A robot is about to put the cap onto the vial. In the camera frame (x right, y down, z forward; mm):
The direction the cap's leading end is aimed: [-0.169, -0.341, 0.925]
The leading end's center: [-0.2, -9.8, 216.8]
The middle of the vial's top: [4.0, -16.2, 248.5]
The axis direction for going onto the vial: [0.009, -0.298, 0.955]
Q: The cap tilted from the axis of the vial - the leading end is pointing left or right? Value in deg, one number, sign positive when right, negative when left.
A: -10.2
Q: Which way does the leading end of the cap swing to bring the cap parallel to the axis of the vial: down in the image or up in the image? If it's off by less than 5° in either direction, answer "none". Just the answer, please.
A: none
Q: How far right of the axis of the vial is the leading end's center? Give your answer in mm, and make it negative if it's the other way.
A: -4.0
